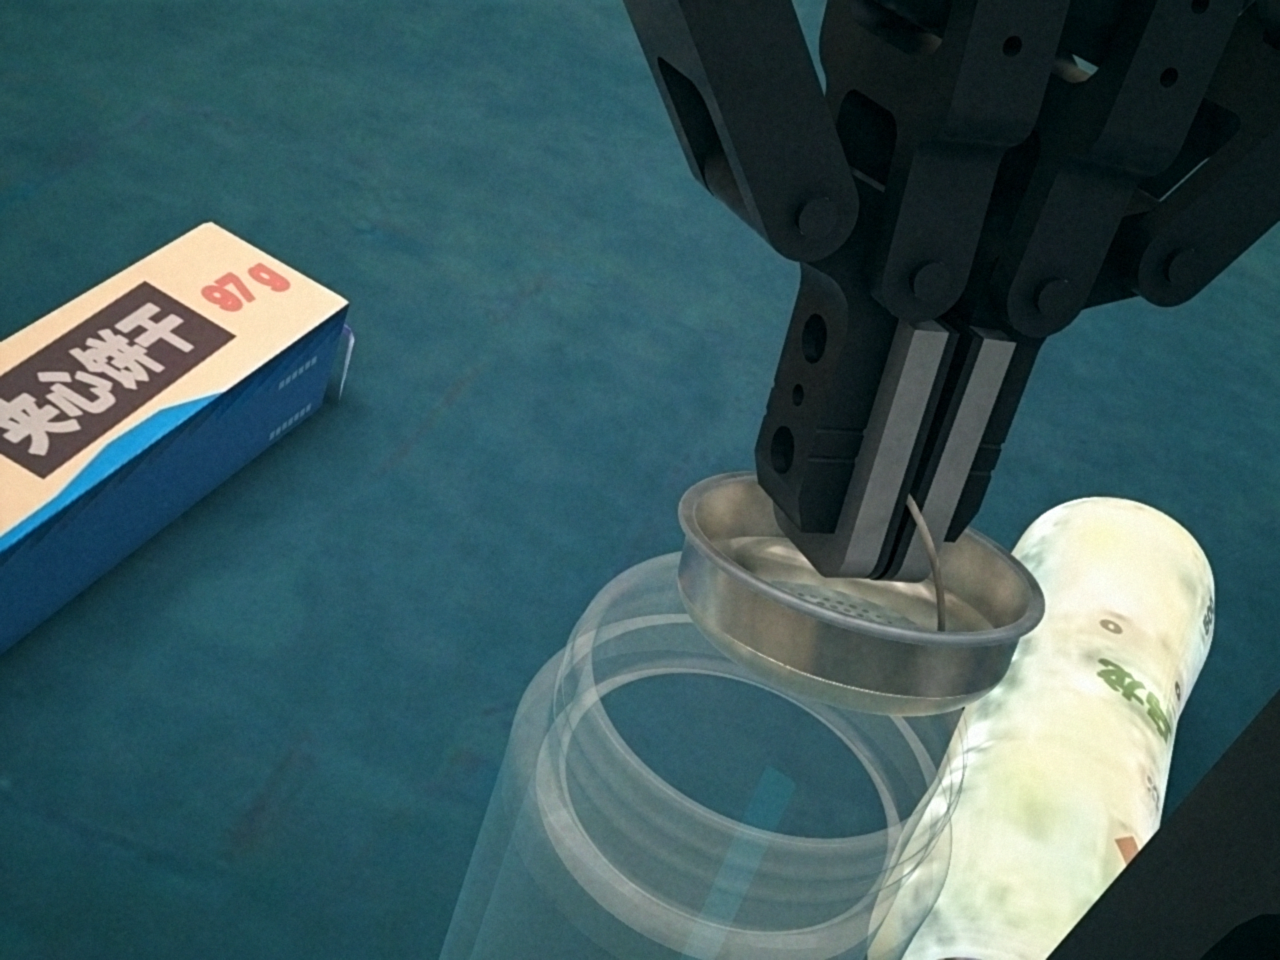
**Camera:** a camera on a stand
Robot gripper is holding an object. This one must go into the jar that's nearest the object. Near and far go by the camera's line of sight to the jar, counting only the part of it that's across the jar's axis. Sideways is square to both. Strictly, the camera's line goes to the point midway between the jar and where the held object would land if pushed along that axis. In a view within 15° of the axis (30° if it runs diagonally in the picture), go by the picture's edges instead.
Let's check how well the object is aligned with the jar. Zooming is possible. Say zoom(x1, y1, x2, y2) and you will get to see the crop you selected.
zoom(450, 170, 1240, 960)
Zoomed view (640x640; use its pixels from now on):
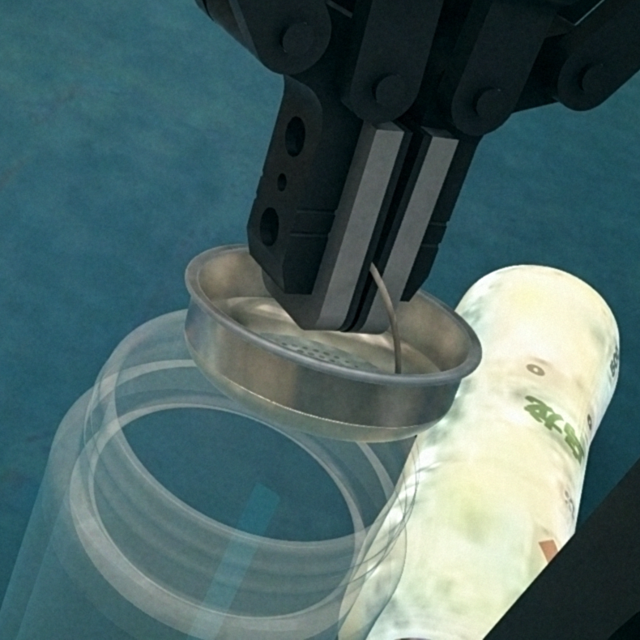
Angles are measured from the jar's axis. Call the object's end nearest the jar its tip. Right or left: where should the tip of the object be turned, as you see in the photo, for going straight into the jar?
left
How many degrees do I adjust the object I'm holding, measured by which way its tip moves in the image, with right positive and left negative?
-6.7°
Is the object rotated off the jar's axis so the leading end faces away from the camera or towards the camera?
towards
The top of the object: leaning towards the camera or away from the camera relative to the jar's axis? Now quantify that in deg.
away, 16.5°
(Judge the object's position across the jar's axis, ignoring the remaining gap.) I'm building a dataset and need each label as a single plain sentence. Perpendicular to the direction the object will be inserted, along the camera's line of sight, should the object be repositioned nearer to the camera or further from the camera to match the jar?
It should be repositioned nearer to the camera.
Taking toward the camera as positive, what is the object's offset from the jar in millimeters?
-3.5 mm
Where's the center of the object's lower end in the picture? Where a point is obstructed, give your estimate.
[310, 385]
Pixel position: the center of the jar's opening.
[263, 418]
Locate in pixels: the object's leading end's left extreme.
[192, 346]
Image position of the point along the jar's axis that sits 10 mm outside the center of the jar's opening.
[280, 378]
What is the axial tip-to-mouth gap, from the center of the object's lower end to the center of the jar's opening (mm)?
8.4 mm
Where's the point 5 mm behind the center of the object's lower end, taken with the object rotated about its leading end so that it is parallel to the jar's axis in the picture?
[319, 364]
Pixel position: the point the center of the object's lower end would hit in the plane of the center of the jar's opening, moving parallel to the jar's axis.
[295, 418]
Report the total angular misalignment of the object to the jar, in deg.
17.8°
